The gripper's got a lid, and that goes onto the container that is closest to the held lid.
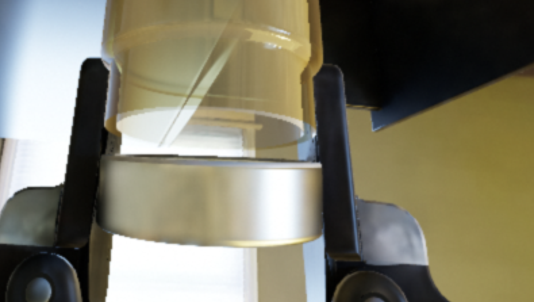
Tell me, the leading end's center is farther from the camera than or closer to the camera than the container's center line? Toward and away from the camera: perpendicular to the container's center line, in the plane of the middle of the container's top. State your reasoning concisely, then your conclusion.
Leading end at (209, 157), container at (209, 73)
Gap along the axis ≈ 14.1 mm
Pushed straight on, it lands at (211, 89)
Its miss has a component of 16.0 px farther from the camera
Scale that way ≈ 1.4 px/mm
Offset = 16.0 / 1.4 = 11.4 mm
Final answer: farther
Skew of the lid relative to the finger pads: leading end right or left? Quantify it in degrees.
left, 1°
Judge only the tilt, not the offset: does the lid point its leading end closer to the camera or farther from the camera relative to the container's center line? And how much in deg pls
closer, 10°
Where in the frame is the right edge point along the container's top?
(318, 76)
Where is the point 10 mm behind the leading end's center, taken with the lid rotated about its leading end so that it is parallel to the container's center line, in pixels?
(208, 210)
